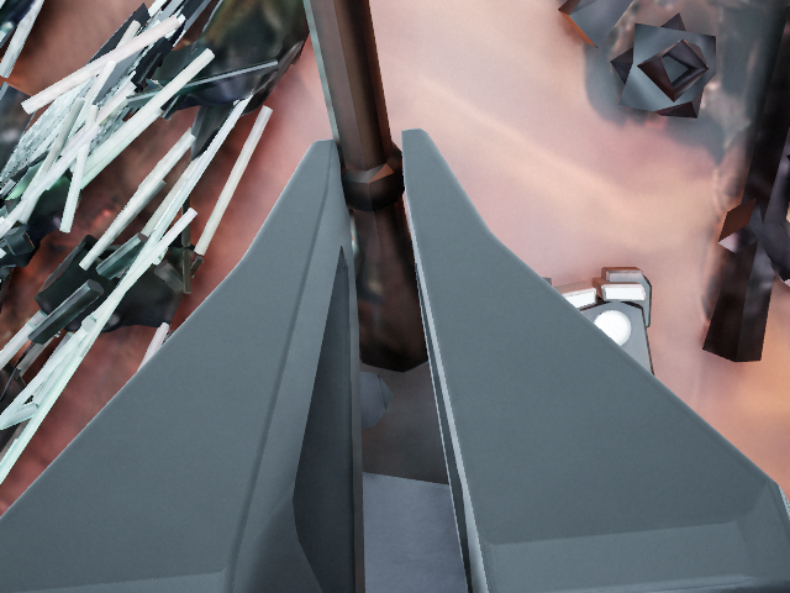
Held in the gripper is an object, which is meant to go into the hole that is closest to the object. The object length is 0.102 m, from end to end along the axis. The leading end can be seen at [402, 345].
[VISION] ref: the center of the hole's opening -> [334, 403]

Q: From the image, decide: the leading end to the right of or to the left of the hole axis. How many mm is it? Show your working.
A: Leading end at [402, 345], hole at [334, 403]
Gap along the axis ≈ 7.2 mm
Pushed straight in, it lands at [408, 379]
Its miss has a component of 77.3 px right
Scale that way ≈ 5.75 px/mm
Offset = 77.3 / 5.75 = 13.4 mm
So: 13.4 mm right

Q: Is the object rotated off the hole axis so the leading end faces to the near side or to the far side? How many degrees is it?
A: 16 degrees to the far side

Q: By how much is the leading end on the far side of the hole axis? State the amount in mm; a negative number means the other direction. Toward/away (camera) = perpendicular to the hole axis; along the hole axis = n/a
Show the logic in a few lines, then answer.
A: Leading end at [402, 345], hole at [334, 403]
Gap along the axis ≈ 7.2 mm
Pushed straight in, it lands at [408, 379]
Its miss has a component of 7.8 px to the far side
Scale that way ≈ 3.35 px/mm
Offset = 7.8 / 3.35 = 2.3 mm
So: +2.3

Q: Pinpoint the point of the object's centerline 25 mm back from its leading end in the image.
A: [381, 238]

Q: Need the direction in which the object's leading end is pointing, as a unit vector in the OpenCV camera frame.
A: [0.13, 0.68, 0.72]

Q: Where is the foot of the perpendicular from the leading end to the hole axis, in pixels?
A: [326, 369]

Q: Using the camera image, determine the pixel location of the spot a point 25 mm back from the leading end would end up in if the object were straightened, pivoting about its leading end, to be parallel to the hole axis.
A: [377, 214]
